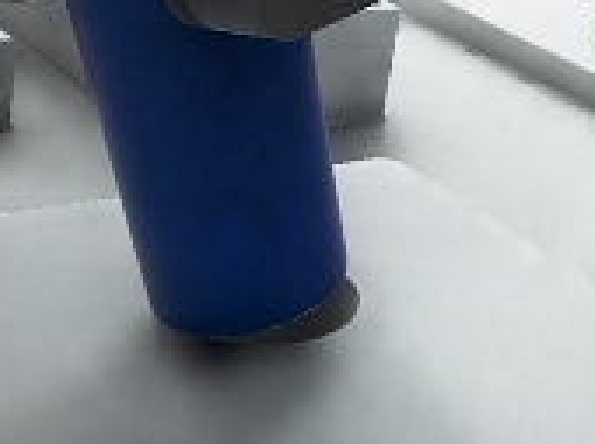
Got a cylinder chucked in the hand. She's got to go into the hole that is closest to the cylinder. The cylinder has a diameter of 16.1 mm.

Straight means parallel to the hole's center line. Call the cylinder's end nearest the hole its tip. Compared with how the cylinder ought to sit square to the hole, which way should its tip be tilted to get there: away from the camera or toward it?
Toward it
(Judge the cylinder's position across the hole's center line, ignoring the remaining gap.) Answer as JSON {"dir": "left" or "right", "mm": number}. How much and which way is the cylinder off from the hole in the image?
{"dir": "left", "mm": 1.1}
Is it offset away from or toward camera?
Toward
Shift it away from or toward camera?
Away
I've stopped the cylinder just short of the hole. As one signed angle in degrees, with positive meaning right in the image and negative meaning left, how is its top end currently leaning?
-15°
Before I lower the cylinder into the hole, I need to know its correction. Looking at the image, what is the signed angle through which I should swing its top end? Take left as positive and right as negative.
-15°
